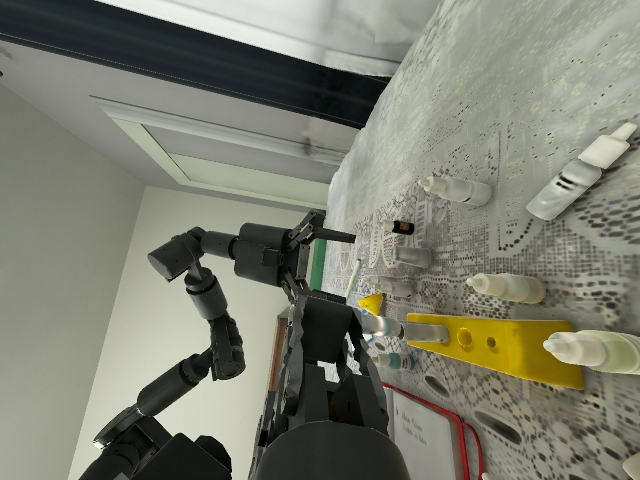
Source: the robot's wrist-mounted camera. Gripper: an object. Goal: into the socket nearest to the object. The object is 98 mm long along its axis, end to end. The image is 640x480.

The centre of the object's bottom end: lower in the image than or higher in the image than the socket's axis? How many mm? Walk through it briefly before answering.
Leading end at [397, 327], socket at [464, 337]
Gap along the axis ≈ 66.2 mm
Pushed straight in, it lands at [461, 334]
Its miss has a component of 3.2 px toward the top of the picture
Scale that way ≈ 1.15 px/mm
Offset = 3.2 / 1.15 = 2.8 mm
Answer: 2.8 mm higher
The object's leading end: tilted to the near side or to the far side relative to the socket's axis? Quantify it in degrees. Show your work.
If it were straight, the object would be seen about 61° from end-on
It's seen about 52° from end-on
Its rear end leans 61 - 52 = 9° to the near side, so its leading end points to the far side
Answer: 9° to the far side
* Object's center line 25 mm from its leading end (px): [373, 325]
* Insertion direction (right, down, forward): [0.97, 0.15, 0.17]
